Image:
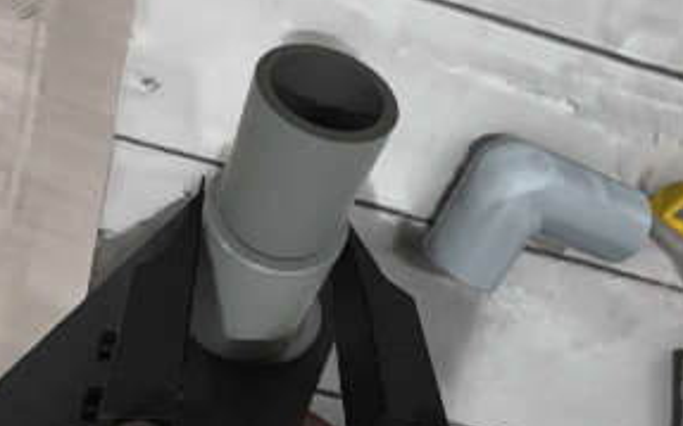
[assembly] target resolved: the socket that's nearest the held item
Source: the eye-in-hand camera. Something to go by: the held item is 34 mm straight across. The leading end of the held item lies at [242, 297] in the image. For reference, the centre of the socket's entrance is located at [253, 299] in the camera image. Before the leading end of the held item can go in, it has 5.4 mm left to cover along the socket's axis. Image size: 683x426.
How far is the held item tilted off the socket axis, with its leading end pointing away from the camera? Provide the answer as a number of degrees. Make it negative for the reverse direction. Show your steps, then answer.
If it were straight, the held item would be seen about 43° from end-on
It's seen about 31° from end-on
Its rear end leans 43 - 31 = 12° nearer to the camera, so its leading end points further from the camera
Final answer: 12

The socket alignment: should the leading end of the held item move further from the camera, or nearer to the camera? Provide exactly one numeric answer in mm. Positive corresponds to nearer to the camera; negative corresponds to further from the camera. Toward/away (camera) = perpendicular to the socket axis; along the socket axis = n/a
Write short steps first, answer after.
Leading end at [242, 297], socket at [253, 299]
Gap along the axis ≈ 5.4 mm
Pushed straight in, it lands at [237, 310]
Its miss has a component of 15.8 px nearer to the camera
Scale that way ≈ 2.82 px/mm
Offset = 15.8 / 2.82 = 5.6 mm
Final answer: -5.6

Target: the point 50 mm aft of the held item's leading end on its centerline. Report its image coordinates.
[290, 181]

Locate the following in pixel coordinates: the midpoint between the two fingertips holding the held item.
[268, 192]

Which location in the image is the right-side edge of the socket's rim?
[309, 318]

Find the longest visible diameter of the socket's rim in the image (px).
119 px

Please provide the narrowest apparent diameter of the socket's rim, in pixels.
95 px

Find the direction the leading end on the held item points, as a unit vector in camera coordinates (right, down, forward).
[-0.30, 0.74, 0.60]

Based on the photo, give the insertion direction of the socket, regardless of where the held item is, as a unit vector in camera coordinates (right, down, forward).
[-0.29, 0.86, 0.42]
